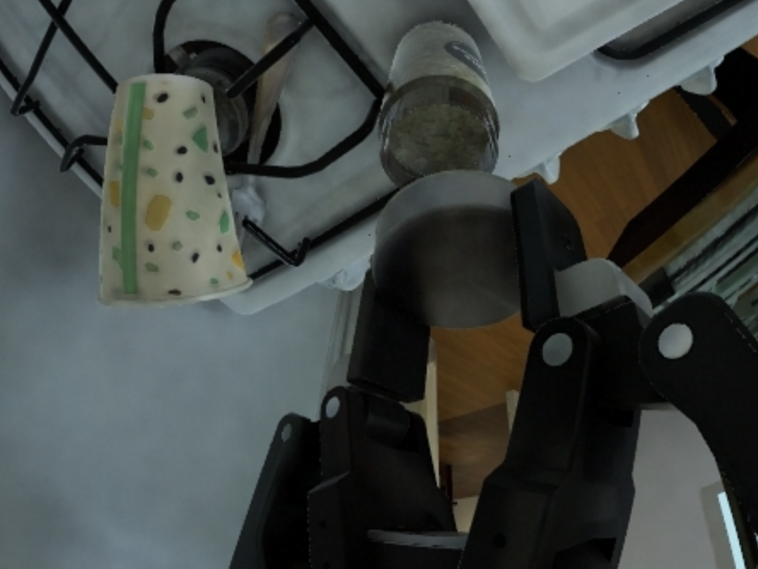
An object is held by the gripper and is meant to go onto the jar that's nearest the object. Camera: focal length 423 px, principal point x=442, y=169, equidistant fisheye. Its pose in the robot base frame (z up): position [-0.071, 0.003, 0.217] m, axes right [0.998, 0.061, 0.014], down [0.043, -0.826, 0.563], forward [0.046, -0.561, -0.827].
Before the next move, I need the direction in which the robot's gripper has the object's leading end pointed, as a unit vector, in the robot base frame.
[0.01, -0.04, -1.00]

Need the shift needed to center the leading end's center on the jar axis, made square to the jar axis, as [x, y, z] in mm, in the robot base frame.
[-5.9, 6.3, 0.0]

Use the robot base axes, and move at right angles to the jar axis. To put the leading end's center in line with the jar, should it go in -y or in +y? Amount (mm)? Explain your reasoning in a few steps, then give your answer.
Move right ≈ -5.2 mm, along [0.99, 0.10, 0.00]
Move away from the camera ≈ -6.8 mm, along [0.10, -0.99, 0.00]
y: -5.2 × 0.1 + -6.8 × -0.99 = 6.2 mm
Answer: 6.2 mm +y

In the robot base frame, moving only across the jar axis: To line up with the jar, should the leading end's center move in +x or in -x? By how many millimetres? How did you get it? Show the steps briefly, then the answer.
Move right ≈ -5.2 mm, along [0.99, 0.10, 0.00]
Move away from the camera ≈ -6.8 mm, along [0.10, -0.99, 0.00]
x: -5.2 × 0.99 + -6.8 × 0.1 = -5.8 mm
Answer: 5.8 mm -x

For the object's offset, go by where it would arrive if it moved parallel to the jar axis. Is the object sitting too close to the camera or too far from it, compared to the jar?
Too far

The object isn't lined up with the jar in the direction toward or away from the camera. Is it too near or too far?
Too far

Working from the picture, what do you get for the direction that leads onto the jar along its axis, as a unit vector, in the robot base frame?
[0.00, 0.00, -1.00]

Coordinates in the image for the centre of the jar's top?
x=438, y=154

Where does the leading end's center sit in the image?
x=460, y=240

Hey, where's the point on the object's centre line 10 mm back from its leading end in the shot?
x=461, y=266

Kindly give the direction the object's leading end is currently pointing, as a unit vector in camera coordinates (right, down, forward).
[-0.01, -0.53, 0.85]

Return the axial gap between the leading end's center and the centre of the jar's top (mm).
32.7

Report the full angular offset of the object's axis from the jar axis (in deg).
2
